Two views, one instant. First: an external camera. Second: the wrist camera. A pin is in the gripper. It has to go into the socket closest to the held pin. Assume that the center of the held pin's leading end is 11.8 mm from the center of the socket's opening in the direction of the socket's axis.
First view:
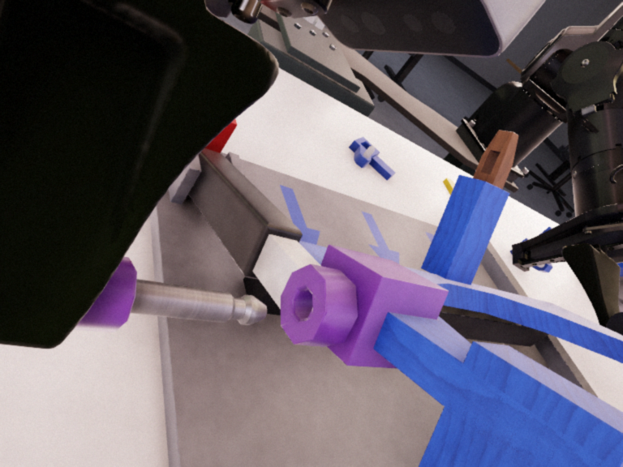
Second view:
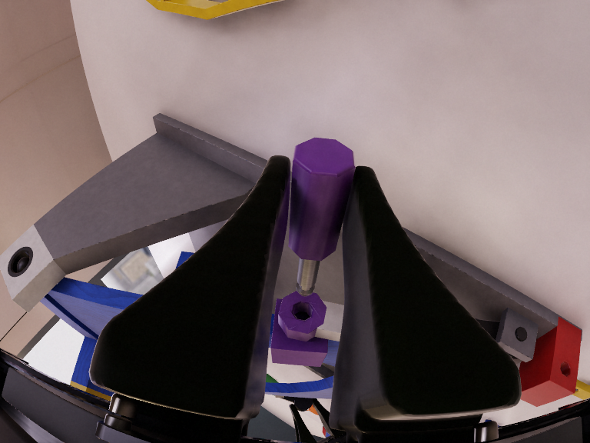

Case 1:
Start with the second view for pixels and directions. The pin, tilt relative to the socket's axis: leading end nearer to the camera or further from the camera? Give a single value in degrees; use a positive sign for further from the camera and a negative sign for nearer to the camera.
+1
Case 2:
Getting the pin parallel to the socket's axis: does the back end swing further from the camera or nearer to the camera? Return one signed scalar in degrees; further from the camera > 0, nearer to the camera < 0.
+1
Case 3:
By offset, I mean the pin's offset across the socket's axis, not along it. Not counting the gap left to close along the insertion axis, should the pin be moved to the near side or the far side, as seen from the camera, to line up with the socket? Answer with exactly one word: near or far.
near
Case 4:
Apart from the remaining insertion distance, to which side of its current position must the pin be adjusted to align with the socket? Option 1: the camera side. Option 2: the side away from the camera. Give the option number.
1
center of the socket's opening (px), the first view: (301, 303)
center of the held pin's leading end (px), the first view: (263, 312)
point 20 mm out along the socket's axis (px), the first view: (241, 296)
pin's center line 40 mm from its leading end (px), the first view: (114, 293)
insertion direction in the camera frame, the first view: [0.79, 0.18, 0.58]
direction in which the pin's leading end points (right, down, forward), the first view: [0.79, 0.20, 0.58]
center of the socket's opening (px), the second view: (303, 311)
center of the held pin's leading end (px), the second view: (304, 292)
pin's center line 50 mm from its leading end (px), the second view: (315, 218)
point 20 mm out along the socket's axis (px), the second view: (305, 290)
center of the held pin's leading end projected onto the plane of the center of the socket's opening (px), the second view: (303, 304)
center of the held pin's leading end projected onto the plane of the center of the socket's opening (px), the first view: (298, 315)
